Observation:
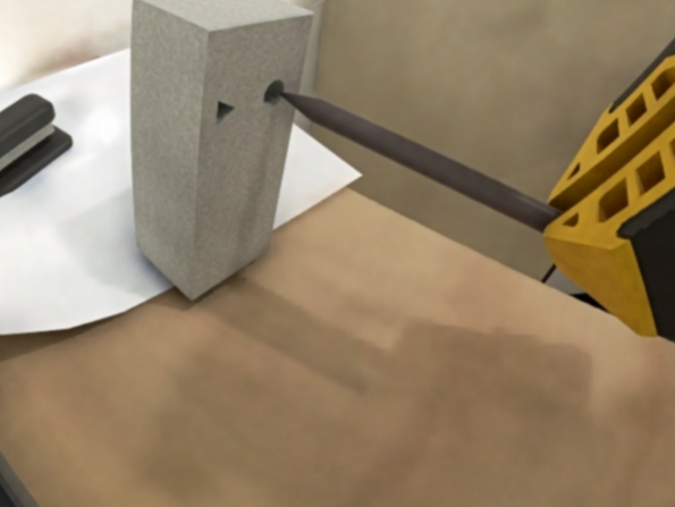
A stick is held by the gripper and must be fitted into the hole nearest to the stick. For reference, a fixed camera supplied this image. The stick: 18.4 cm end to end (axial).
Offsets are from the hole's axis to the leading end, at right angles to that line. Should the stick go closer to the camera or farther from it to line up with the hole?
Closer

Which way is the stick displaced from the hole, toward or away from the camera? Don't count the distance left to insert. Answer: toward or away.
away

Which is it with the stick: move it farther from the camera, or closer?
Move it closer to the camera, 2.1 mm.

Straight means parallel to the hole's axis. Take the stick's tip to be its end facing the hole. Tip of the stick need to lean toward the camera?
No

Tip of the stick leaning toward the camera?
Yes

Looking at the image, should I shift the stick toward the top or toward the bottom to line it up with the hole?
Shift it toward the bottom of the image.

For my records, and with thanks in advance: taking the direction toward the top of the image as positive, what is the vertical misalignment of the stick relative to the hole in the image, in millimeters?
+1.1 mm

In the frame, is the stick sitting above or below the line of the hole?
Above
